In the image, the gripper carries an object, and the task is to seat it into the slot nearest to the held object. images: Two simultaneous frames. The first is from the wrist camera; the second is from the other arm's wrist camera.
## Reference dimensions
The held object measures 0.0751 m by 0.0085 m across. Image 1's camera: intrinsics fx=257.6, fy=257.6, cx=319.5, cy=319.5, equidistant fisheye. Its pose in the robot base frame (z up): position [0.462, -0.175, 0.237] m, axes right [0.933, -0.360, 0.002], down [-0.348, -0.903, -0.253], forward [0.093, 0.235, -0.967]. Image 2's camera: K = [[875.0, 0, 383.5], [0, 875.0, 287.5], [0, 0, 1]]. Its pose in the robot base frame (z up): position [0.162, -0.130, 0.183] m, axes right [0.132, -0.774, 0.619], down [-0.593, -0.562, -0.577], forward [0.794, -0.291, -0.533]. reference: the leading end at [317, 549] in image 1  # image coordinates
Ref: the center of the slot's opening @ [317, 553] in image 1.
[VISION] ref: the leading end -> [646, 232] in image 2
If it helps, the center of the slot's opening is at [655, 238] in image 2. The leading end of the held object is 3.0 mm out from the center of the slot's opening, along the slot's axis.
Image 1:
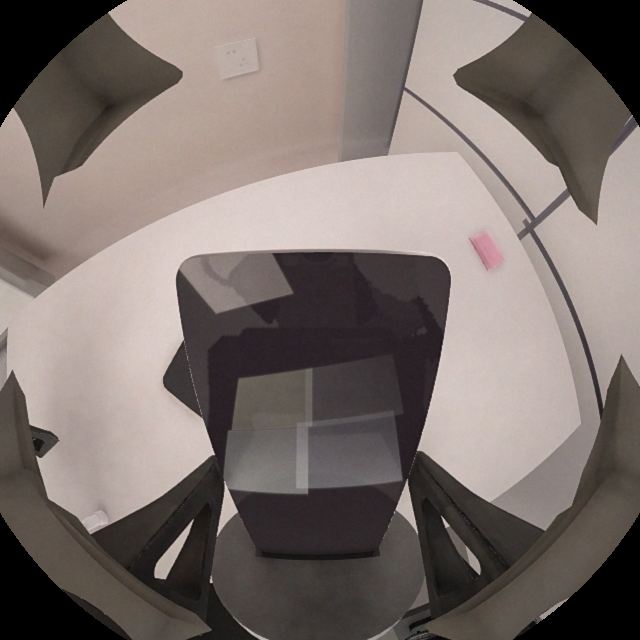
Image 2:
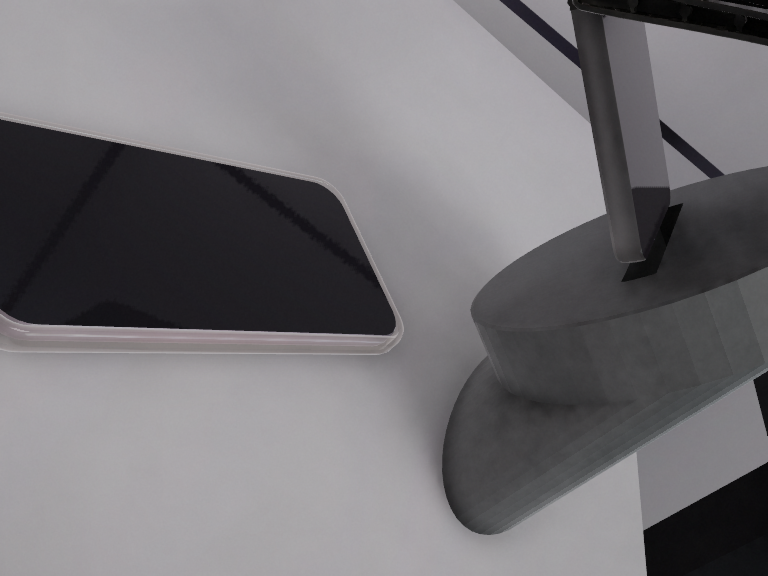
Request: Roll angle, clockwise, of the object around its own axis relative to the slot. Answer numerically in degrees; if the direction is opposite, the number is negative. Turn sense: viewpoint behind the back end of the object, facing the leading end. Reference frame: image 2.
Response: 0

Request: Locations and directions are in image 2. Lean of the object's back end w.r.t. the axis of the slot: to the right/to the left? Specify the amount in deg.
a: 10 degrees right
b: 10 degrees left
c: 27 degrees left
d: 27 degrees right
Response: a

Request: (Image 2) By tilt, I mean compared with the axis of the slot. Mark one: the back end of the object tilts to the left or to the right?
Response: right

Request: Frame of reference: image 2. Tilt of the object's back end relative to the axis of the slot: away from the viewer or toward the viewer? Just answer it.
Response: Toward

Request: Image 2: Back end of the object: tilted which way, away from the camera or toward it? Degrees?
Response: Toward the camera, 2°

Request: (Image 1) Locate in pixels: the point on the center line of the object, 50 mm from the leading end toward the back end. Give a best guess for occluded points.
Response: [316, 514]

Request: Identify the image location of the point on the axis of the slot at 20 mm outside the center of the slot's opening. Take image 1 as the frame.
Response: [317, 538]

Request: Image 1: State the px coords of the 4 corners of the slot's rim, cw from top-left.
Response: [257, 543], [377, 543], [380, 556], [254, 556]

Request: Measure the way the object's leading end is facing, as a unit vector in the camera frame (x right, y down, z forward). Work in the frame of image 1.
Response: [0.00, 0.95, 0.31]

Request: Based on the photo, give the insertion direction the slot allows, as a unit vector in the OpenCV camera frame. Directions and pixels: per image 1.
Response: [0.01, 0.99, 0.14]

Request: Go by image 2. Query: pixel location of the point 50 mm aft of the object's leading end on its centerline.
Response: [622, 86]

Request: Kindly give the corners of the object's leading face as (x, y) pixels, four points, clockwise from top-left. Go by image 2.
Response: [647, 206], [671, 203], [645, 264], [617, 267]

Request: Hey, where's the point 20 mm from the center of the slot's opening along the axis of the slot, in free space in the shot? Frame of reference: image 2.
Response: [635, 184]

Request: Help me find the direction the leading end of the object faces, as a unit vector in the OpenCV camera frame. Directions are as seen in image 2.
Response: [0.24, 0.93, 0.28]

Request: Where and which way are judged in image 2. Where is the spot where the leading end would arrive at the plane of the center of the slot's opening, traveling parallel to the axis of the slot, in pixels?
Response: [649, 240]

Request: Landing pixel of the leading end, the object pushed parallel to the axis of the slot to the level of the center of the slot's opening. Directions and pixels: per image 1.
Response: [317, 551]

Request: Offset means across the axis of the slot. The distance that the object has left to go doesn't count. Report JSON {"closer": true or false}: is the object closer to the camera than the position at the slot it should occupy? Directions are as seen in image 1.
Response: {"closer": false}
